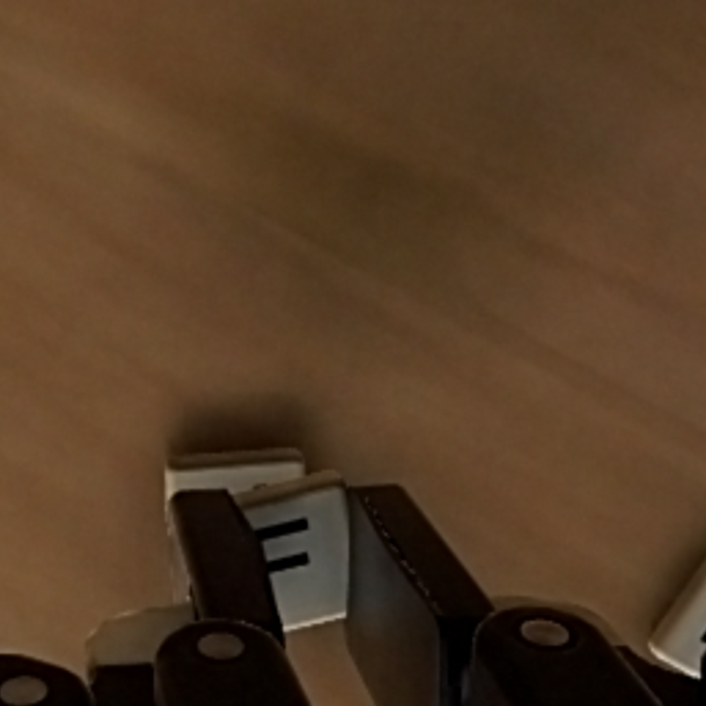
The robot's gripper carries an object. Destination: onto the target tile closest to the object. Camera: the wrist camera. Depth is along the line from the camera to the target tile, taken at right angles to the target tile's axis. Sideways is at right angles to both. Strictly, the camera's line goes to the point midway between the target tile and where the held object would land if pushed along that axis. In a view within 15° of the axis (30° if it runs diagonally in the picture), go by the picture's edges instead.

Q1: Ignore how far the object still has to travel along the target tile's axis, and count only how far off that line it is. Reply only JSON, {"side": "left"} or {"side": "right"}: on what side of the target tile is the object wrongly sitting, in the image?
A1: {"side": "right"}
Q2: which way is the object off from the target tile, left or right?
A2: right
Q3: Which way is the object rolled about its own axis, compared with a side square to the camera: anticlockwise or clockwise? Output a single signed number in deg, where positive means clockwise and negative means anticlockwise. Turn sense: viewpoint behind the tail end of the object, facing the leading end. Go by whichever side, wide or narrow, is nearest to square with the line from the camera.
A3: 10
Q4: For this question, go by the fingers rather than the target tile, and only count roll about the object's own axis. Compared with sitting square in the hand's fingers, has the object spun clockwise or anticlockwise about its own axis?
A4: Anticlockwise
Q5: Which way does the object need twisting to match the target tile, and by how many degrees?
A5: Clockwise, 10°
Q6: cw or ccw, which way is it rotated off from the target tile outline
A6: ccw
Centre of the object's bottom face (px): [279, 549]
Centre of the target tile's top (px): [238, 525]
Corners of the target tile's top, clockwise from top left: [165, 464], [307, 454], [310, 585], [172, 595]
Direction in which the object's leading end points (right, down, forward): [-0.03, -0.27, 0.96]
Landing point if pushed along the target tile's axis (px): [262, 512]
